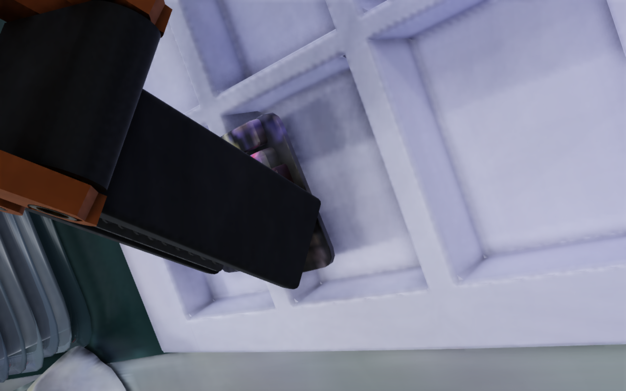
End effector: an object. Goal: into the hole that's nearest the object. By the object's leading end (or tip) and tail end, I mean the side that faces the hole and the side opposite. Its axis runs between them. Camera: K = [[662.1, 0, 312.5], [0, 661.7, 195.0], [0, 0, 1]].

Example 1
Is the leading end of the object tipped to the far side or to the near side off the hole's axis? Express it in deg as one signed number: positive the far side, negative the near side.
1
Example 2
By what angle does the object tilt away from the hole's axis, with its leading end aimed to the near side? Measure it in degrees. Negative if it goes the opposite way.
-1
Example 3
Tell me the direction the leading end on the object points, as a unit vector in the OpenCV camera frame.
[0.65, -0.29, 0.70]
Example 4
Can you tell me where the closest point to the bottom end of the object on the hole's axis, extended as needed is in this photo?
(303, 198)
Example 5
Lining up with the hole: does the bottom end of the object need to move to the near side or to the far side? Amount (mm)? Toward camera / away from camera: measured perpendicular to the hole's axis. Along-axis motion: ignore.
near side, 9.9 mm
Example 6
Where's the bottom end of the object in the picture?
(274, 198)
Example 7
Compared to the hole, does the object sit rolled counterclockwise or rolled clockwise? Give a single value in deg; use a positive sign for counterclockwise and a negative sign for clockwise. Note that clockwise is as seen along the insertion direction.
2
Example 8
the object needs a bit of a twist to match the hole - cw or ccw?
cw
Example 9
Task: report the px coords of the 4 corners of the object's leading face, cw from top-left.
(215, 140), (277, 107), (339, 262), (271, 278)
